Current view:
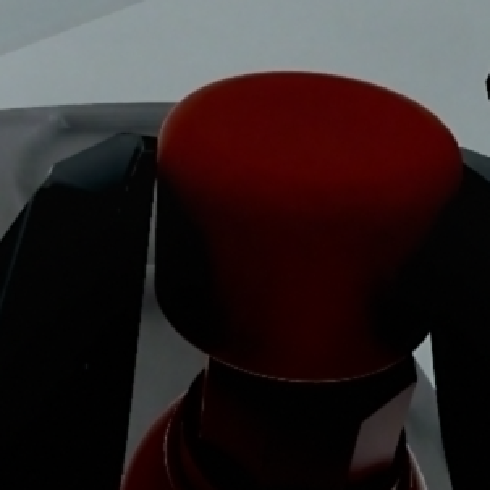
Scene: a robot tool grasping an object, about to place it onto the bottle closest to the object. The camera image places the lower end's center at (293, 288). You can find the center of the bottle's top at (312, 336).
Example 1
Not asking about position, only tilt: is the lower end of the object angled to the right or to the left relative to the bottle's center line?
Right
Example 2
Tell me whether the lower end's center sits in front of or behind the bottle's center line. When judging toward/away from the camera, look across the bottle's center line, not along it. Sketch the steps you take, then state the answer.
Lower end at (293, 288), bottle at (312, 336)
Gap along the axis ≈ 8.5 mm
Pushed straight on, it lands at (283, 343)
Its miss has a component of 13.3 px toward the viewer
Scale that way ≈ 6.25 px/mm
Offset = 13.3 / 6.25 = 2.1 mm
=> In front
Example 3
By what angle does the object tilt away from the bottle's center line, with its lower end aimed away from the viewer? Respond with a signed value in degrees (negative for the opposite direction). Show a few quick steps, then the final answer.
If it were straight, the object would be seen about 48° from end-on
It's seen about 54° from end-on
Its upper end leans 54 - 48 = 6° away from the viewer, so its lower end points toward the viewer
=> -6
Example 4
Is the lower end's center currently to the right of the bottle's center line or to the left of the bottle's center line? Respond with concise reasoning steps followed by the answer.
Lower end at (293, 288), bottle at (312, 336)
Gap along the axis ≈ 8.5 mm
Pushed straight on, it lands at (283, 343)
Its miss has a component of 26.9 px to the left
Scale that way ≈ 8.77 px/mm
Offset = 26.9 / 8.77 = 3.1 mm
=> Left
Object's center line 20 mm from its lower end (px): (311, 124)
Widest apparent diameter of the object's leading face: 282 px
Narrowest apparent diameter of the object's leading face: 166 px
